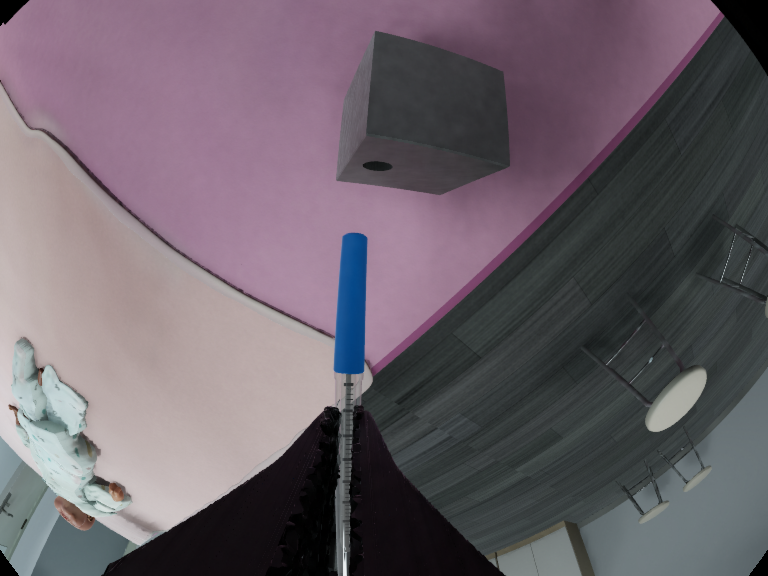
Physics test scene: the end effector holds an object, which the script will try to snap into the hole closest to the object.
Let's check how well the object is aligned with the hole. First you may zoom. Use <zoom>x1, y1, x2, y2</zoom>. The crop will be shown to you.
<zoom>250, 130, 510, 390</zoom>
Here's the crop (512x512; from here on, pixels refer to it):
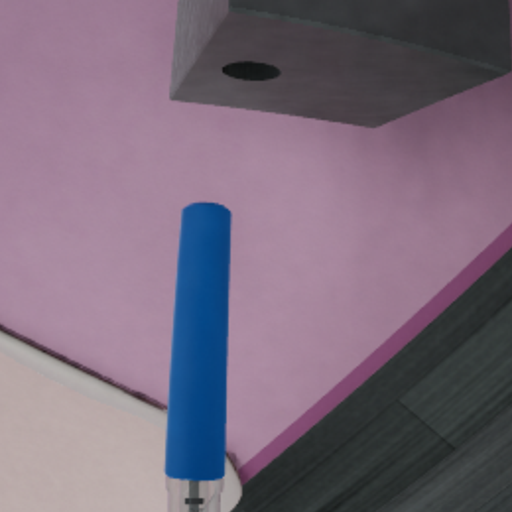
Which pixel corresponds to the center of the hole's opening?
(251, 71)
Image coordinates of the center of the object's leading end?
(206, 207)
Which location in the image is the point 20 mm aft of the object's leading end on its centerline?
(199, 336)
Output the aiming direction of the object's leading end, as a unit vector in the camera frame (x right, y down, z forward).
[0.04, -0.99, 0.10]
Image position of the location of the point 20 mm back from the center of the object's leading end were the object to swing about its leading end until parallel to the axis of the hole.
(199, 336)
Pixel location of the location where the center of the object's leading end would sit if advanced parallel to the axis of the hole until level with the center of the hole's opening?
(216, 64)
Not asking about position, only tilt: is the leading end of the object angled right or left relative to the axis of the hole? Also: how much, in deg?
0 degrees
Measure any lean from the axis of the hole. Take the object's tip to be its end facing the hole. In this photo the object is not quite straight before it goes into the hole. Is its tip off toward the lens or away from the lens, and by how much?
Away from the lens, 9°
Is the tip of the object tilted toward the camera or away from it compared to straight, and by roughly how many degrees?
Away from the camera, 9°
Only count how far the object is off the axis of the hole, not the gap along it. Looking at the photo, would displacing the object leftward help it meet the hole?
No
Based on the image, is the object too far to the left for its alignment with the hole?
Yes
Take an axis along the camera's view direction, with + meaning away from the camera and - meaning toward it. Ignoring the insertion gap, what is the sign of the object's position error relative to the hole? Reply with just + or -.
-
